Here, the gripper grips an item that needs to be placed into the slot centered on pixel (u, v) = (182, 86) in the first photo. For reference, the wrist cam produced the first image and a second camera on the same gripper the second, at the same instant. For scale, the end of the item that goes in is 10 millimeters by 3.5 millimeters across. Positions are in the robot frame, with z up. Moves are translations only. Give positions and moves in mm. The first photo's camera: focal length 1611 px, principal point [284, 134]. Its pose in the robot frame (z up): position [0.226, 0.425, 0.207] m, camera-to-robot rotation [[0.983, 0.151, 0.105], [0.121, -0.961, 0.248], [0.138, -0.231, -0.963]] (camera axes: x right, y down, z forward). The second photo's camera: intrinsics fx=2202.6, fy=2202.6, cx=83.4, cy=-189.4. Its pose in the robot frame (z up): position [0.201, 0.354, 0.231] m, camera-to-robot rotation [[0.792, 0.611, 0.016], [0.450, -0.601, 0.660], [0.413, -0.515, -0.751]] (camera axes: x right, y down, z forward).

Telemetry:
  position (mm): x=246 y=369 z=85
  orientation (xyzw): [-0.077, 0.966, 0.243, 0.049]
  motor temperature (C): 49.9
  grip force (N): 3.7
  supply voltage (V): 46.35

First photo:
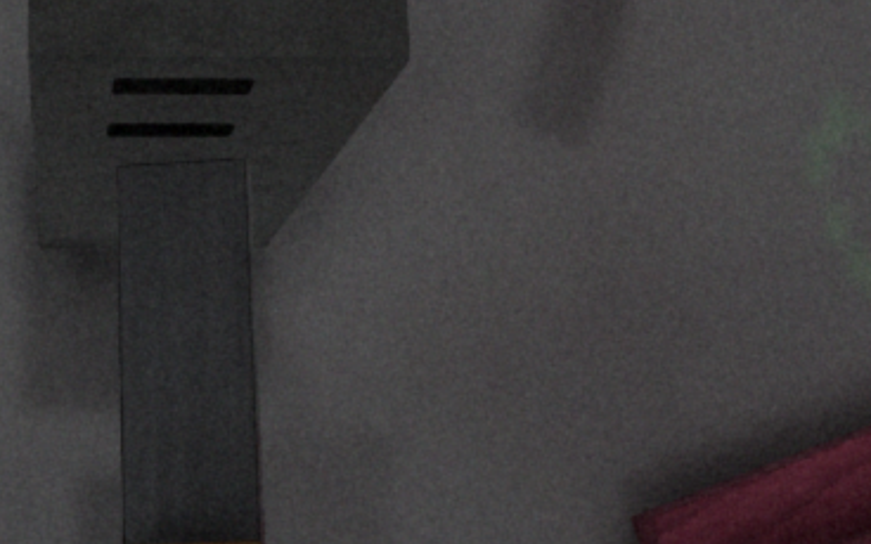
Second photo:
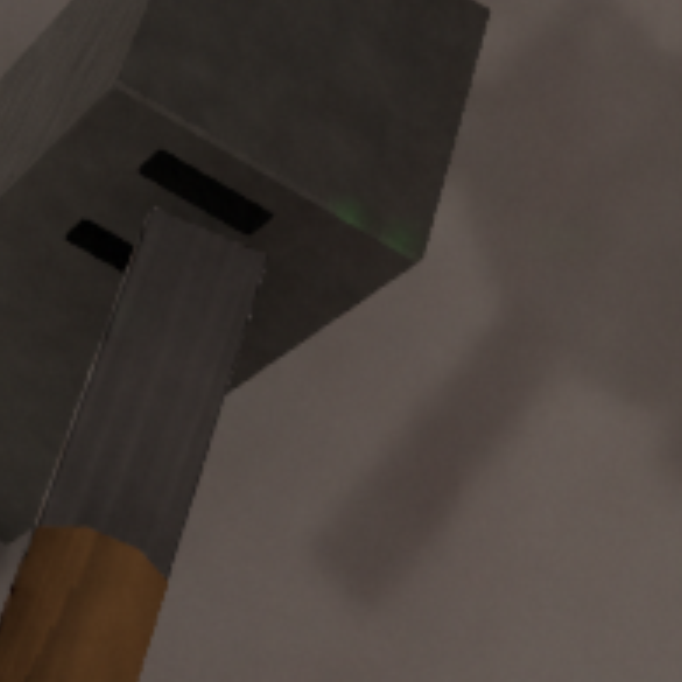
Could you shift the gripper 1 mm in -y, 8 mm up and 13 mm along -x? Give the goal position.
x=233 y=368 z=93

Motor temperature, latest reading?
49.9 C
